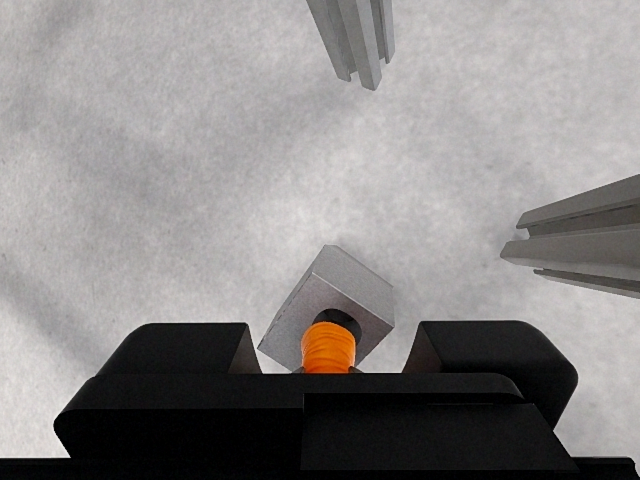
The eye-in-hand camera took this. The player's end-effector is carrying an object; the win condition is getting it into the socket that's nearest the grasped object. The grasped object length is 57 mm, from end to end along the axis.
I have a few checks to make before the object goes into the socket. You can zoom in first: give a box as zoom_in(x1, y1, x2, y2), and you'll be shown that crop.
zoom_in(270, 280, 390, 400)
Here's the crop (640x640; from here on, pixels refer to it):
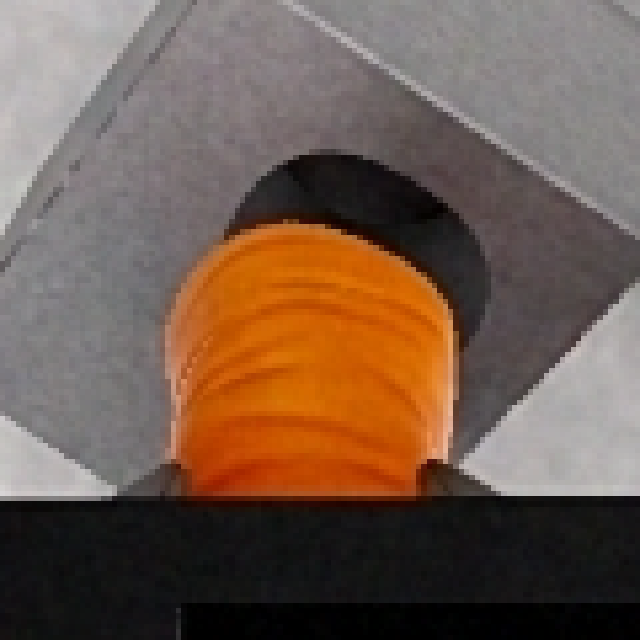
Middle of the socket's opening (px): (345, 275)
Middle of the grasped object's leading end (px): (304, 327)
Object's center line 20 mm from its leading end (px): (302, 479)
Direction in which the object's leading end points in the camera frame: [0.03, -0.44, 0.90]
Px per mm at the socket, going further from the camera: 7.0
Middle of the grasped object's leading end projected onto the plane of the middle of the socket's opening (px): (324, 245)
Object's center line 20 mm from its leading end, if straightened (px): (270, 461)
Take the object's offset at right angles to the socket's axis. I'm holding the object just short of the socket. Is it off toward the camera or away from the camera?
It's off toward the camera.
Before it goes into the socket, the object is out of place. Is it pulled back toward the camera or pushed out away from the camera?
Pulled back
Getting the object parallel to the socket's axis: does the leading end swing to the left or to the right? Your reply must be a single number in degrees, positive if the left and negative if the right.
-10
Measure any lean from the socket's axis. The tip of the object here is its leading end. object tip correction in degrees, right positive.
10
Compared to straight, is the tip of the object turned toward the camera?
Yes
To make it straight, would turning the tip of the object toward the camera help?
No
